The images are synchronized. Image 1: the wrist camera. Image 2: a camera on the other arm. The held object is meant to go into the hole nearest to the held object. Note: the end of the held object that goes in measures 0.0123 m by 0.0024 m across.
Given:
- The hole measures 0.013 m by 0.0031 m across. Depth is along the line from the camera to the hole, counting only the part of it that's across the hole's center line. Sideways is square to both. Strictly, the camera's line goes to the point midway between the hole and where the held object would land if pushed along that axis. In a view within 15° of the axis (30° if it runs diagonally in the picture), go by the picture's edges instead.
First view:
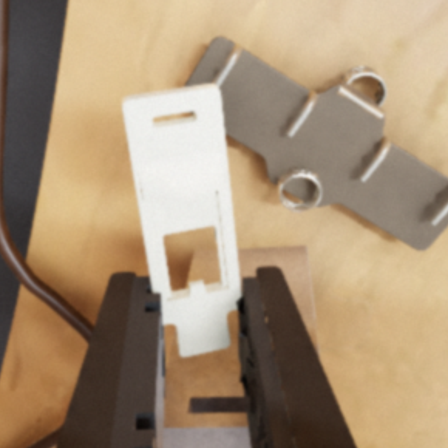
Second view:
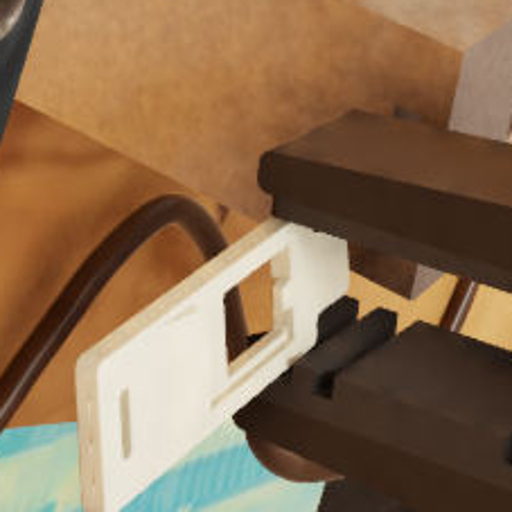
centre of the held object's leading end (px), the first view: (204, 347)
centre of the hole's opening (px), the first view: (230, 404)
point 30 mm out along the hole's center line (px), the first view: (208, 231)
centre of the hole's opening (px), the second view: (395, 173)
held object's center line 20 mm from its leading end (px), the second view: (221, 337)
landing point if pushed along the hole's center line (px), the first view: (212, 408)
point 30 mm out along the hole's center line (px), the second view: (225, 299)
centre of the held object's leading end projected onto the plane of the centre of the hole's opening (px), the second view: (396, 201)

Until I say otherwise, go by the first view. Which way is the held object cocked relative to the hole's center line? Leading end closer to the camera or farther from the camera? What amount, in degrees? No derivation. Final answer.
0.8° farther
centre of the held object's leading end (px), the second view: (337, 246)
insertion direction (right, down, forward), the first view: [0.10, 0.94, 0.31]

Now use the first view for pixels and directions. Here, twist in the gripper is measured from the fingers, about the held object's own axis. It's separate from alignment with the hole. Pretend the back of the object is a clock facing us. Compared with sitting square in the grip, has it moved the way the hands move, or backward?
It has moved backward, 7.3°.
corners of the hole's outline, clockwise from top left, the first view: (190, 397), (272, 396), (272, 412), (187, 413)

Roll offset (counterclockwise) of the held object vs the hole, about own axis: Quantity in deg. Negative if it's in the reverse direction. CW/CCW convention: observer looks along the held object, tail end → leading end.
16.0

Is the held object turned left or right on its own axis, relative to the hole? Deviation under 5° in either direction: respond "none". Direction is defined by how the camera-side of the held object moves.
right
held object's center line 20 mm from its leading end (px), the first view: (188, 227)
